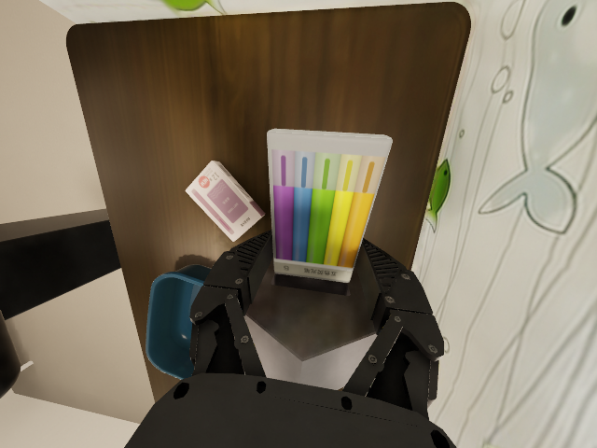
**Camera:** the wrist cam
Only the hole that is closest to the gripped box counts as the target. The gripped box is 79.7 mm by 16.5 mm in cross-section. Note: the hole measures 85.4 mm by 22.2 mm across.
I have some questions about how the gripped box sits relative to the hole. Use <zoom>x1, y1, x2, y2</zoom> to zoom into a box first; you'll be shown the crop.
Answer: <zoom>220, 70, 450, 300</zoom>
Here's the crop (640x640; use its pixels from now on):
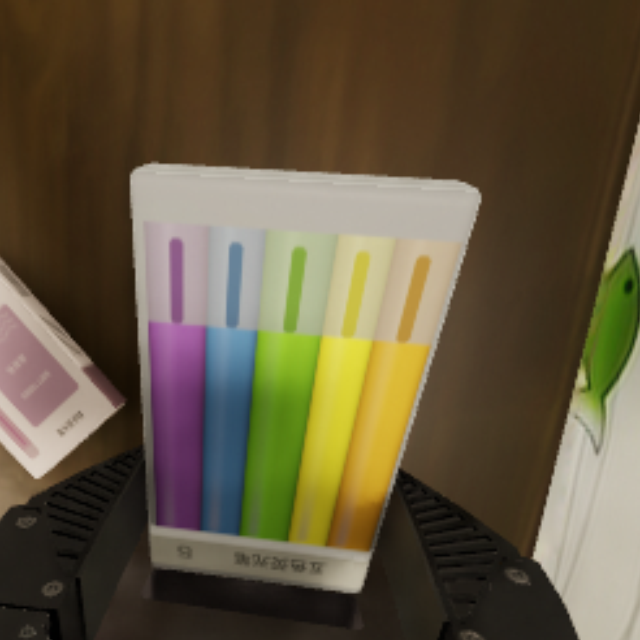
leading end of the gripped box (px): (254, 566)
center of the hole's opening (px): (250, 596)
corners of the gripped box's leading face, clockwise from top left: (160, 539), (355, 564), (360, 596), (150, 569)
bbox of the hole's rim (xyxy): [138, 567, 364, 631]
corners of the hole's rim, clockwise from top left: (153, 567), (356, 595), (364, 631), (138, 597)
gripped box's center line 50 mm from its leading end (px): (266, 464)
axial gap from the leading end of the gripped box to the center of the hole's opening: 14 mm
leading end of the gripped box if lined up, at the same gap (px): (254, 565)
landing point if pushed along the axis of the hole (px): (251, 597)

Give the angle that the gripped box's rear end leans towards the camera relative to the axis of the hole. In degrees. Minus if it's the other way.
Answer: +17.7
